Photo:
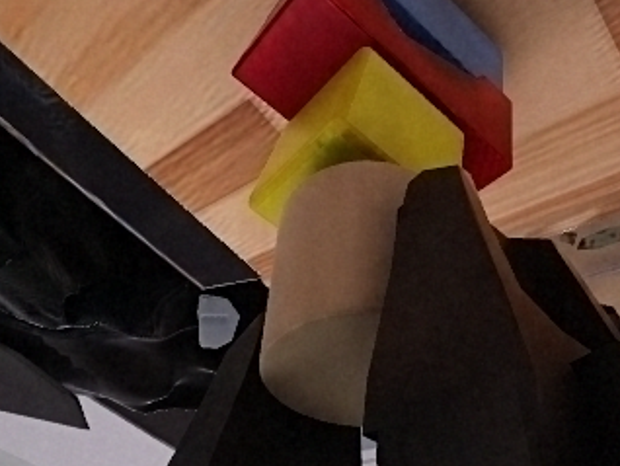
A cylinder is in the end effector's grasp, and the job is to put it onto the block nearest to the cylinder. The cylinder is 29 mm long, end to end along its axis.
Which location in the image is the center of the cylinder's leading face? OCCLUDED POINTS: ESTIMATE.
[365, 228]
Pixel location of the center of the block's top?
[346, 216]
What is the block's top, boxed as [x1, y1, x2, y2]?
[242, 122, 457, 288]
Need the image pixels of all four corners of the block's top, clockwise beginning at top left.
[242, 210], [332, 122], [457, 223], [357, 288]
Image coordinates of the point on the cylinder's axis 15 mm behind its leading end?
[367, 296]
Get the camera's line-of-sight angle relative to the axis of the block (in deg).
44 degrees
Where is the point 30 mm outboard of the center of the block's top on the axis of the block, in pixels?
[306, 352]
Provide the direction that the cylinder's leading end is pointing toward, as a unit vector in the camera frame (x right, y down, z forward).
[-0.01, -0.69, 0.73]
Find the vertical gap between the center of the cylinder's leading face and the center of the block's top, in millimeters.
7.3 mm
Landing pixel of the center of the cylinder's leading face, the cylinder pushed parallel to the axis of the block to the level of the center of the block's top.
[372, 200]
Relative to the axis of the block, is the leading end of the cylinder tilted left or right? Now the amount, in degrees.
left, 10 degrees
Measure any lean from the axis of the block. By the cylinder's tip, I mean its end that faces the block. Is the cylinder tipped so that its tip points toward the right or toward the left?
Its tip points toward the left.
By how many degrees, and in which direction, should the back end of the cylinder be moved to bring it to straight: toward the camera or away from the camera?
3°, away from the camera
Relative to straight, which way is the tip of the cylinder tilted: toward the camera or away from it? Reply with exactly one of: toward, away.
away
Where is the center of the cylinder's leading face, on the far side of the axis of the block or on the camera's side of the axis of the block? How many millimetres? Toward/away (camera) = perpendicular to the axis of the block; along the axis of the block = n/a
camera's side, 5.7 mm
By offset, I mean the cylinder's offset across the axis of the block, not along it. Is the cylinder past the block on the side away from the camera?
No
